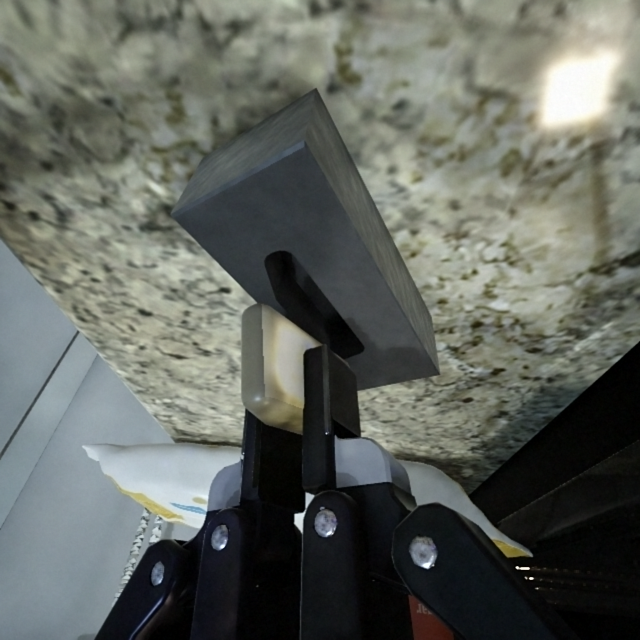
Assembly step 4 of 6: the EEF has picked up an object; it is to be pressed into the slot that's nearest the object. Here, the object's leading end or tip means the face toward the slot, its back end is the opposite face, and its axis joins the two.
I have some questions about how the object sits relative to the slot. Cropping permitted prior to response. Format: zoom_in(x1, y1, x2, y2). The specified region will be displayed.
zoom_in(170, 210, 420, 460)
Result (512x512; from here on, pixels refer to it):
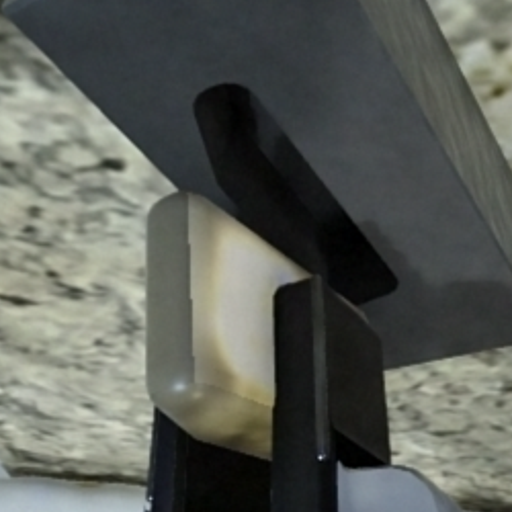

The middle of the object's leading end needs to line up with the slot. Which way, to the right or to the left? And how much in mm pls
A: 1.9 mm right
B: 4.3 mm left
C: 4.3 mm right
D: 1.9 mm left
C

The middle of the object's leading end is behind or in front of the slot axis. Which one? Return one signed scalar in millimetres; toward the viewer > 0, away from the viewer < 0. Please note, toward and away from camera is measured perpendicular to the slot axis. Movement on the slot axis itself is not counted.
-0.7

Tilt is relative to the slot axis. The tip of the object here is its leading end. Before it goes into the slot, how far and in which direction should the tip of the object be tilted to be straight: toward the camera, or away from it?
7° away from the camera

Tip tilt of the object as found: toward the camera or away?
As found, the tip is tilted 7° toward the camera.
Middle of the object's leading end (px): [259, 270]
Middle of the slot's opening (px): [293, 214]
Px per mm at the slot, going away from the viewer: 3.9
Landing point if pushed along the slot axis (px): [267, 213]
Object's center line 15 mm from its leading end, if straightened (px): [246, 356]
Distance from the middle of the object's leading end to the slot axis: 4.3 mm
